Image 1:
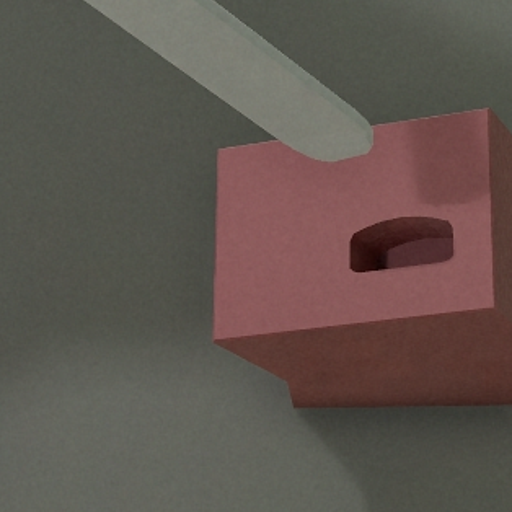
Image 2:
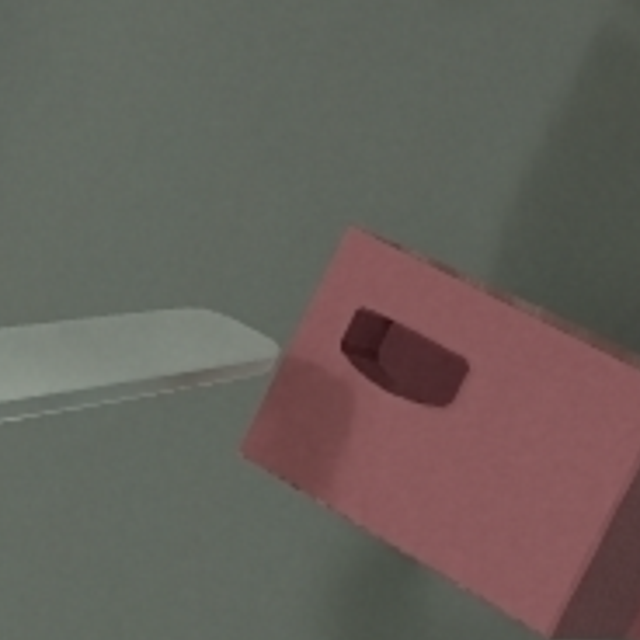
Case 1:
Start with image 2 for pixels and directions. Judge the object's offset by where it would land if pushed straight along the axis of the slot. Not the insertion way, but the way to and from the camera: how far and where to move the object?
4.6 mm closer to the camera
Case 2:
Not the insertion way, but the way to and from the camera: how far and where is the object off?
4.6 mm too far from the camera
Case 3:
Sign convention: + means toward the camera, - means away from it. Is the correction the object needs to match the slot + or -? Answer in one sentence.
The correction is +.
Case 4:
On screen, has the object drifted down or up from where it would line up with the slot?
Down
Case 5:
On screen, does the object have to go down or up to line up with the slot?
Up
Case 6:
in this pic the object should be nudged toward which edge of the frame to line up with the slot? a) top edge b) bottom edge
a
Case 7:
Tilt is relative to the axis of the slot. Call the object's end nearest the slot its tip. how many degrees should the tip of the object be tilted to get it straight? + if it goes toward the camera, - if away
+10°
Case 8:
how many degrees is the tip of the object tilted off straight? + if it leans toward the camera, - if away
-10°
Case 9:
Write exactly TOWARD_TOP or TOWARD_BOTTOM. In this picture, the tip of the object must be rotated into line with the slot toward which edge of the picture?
TOWARD_BOTTOM
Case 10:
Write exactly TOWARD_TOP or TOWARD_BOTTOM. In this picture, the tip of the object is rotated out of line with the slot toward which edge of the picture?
TOWARD_TOP
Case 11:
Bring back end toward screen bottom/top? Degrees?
Toward screen top, 8°
